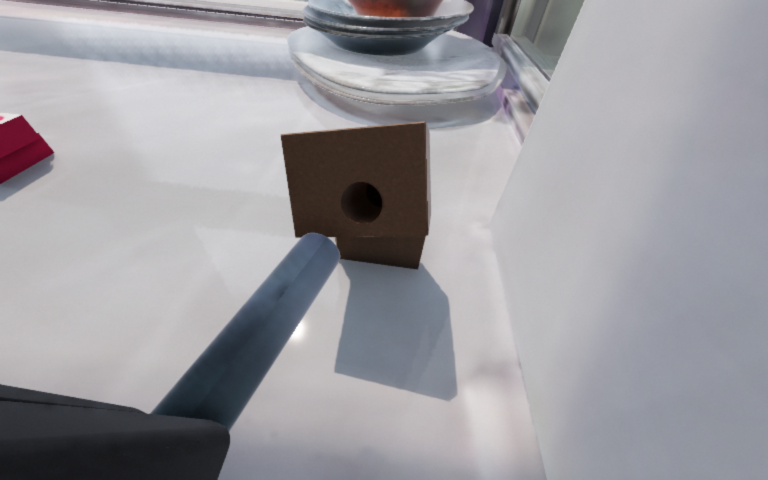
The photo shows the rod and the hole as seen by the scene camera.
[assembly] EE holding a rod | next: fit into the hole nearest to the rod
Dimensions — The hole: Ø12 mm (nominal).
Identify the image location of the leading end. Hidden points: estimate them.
x=322, y=248
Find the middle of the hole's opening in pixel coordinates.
x=361, y=203
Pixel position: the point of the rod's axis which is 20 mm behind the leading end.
x=269, y=317
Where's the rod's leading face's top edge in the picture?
x=315, y=230
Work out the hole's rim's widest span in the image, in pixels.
43 px
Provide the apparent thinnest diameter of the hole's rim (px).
41 px
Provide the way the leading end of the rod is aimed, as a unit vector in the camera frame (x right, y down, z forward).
[0.33, -0.62, 0.71]
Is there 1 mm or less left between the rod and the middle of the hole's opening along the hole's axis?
No
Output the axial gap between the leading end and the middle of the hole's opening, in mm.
18.6 mm
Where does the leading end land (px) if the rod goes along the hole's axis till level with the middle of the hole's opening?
x=345, y=229
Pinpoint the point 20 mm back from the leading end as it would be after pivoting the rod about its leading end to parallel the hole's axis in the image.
x=277, y=282
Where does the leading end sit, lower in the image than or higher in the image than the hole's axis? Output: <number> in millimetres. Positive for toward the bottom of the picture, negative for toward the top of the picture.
7.8
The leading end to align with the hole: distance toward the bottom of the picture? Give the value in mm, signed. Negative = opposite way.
-7.8
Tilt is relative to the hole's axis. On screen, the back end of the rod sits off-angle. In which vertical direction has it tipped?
Down
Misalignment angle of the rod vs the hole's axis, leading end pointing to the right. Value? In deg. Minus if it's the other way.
10
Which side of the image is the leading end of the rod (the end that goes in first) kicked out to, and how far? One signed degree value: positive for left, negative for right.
-10°
